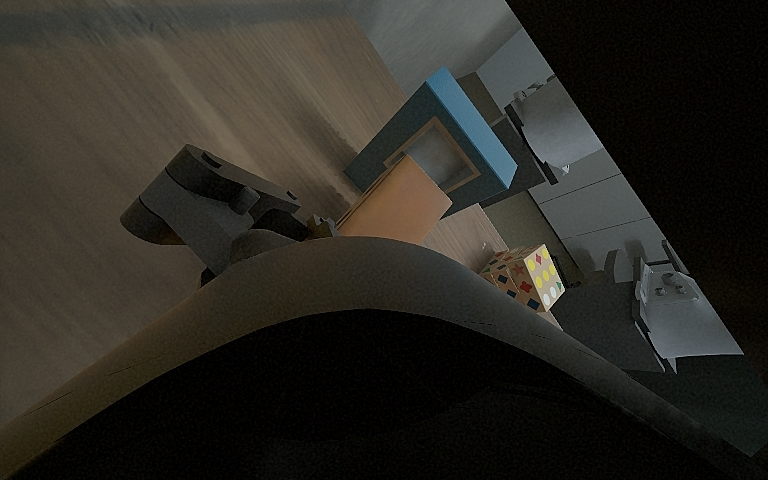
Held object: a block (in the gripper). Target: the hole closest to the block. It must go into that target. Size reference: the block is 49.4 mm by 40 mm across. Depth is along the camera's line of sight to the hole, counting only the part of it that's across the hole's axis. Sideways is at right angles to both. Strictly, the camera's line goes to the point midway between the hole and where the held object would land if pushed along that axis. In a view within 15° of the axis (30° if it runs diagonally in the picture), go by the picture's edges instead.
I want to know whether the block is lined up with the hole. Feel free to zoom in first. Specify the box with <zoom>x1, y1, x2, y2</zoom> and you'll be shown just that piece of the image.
<zoom>330, 60, 530, 260</zoom>
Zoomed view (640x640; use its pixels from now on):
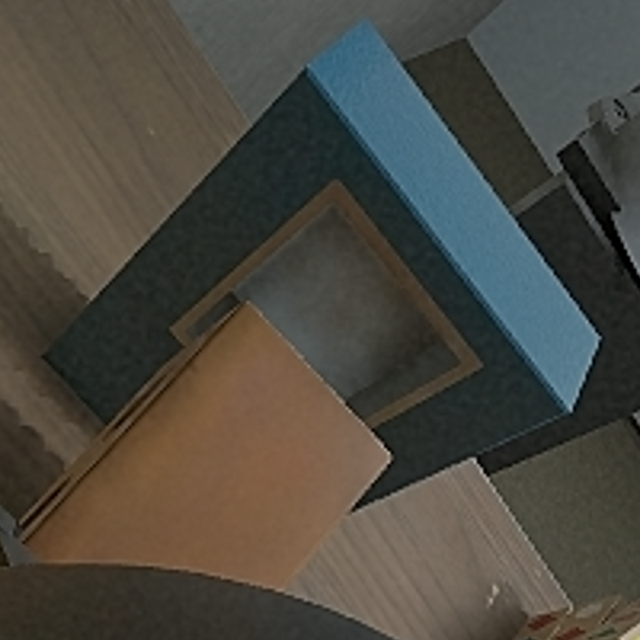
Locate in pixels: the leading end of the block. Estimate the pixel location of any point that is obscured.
(269, 403)
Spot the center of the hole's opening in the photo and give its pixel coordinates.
(312, 346)
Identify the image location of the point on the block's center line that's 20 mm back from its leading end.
(208, 473)
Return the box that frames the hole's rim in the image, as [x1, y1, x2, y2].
[184, 199, 462, 458]
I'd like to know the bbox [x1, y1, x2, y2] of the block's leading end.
[166, 295, 396, 482]
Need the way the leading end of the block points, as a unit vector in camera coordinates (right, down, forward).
[0.64, -0.74, 0.20]
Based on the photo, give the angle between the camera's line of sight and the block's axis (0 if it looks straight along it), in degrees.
65.9
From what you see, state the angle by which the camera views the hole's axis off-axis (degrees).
37.8
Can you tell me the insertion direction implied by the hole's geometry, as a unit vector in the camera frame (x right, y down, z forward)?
[0.49, -0.66, 0.57]
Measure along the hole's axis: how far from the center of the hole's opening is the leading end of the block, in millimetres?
24.1 mm
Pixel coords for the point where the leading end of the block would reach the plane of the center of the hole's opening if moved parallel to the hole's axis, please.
(314, 345)
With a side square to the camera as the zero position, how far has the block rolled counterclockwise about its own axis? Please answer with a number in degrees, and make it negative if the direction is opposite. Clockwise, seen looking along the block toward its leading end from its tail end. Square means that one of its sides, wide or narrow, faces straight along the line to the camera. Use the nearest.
-10.5
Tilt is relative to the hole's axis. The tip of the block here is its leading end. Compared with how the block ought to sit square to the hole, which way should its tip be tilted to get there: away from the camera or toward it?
Away from the camera
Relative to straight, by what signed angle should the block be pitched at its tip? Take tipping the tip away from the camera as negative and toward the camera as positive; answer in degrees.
-23.5°
